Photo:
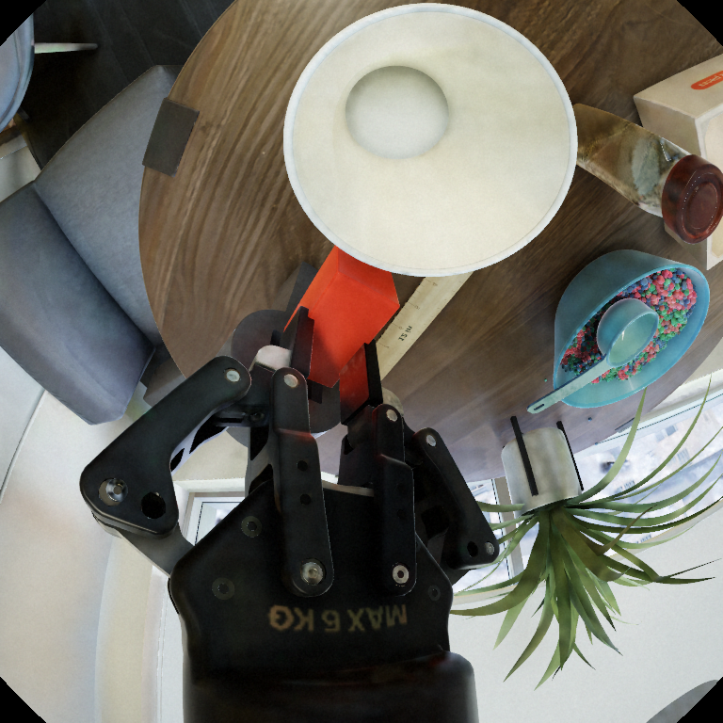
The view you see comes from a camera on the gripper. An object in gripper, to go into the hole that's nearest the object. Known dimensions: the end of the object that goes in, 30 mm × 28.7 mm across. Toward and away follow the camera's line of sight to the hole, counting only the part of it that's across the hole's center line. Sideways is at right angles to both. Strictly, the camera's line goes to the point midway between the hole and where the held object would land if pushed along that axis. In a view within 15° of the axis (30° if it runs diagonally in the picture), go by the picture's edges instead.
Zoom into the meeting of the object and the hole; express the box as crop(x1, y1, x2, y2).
crop(220, 260, 410, 450)
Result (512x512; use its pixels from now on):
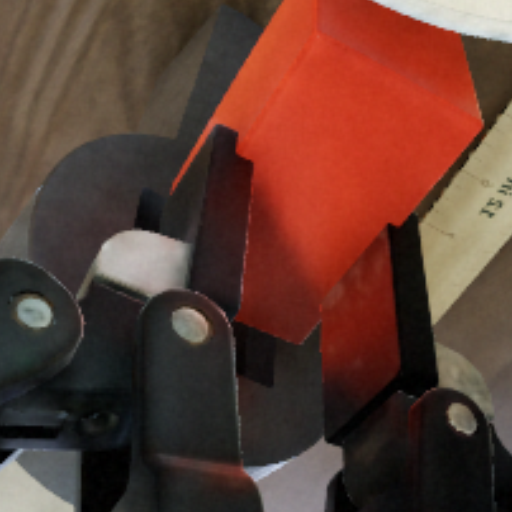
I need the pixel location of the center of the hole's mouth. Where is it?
(205, 285)
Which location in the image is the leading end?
(233, 263)
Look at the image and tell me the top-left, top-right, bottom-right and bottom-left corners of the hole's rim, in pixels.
(142, 185), (280, 259), (273, 389), (114, 318)
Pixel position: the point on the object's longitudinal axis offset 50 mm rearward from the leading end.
(383, 68)
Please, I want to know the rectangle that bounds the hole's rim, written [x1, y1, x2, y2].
[114, 185, 280, 389]
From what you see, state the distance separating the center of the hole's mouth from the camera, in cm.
17.3 cm
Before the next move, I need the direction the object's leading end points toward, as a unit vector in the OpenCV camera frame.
[-0.56, 0.61, 0.56]
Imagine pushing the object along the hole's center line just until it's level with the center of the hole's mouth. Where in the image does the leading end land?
(207, 286)
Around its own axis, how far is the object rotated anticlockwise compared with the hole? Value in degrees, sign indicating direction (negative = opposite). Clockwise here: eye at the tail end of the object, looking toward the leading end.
-2
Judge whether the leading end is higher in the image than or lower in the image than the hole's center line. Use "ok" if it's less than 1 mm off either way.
ok
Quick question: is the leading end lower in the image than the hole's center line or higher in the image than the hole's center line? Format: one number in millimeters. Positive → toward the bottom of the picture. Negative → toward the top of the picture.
0.4
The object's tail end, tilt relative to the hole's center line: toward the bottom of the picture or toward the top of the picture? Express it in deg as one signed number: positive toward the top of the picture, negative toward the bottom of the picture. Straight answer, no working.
8
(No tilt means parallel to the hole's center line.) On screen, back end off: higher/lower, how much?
Higher, 8°
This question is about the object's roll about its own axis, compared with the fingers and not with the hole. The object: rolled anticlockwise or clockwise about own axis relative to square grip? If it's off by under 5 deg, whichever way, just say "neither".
neither
